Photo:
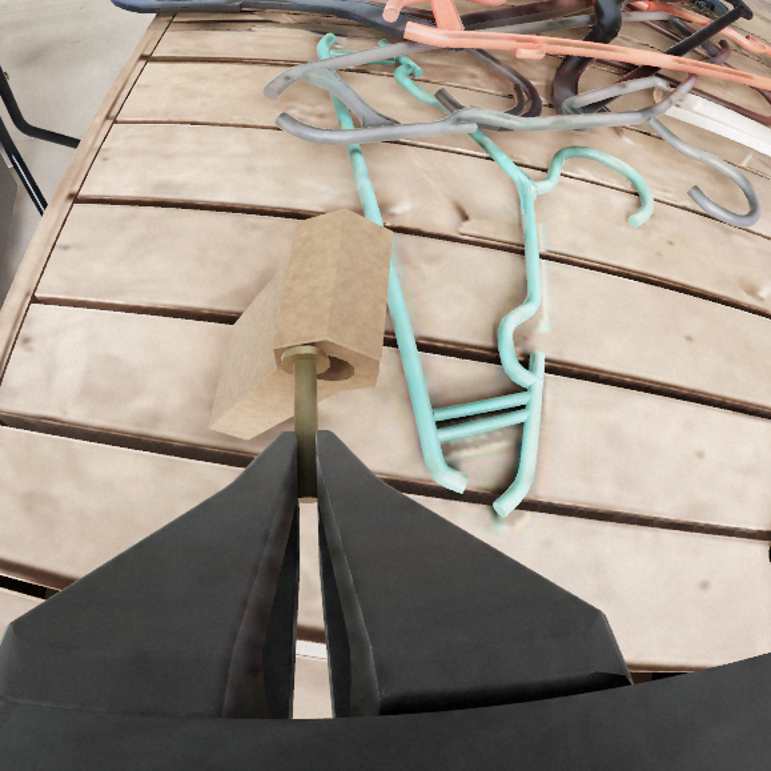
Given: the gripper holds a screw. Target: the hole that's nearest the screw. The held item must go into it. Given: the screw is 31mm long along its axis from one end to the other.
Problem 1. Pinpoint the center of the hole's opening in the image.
[326, 368]
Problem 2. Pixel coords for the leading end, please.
[304, 352]
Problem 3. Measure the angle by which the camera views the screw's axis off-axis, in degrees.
62
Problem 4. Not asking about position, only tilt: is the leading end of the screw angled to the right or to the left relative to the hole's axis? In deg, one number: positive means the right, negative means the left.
-9
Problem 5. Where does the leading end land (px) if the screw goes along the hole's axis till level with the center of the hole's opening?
[305, 349]
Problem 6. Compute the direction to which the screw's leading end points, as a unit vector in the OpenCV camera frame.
[-0.02, -0.93, 0.36]
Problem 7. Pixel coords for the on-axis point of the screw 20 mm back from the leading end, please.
[306, 444]
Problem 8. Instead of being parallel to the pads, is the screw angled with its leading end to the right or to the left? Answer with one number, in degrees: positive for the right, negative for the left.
0
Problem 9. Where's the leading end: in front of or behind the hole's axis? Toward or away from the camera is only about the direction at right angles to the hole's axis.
in front
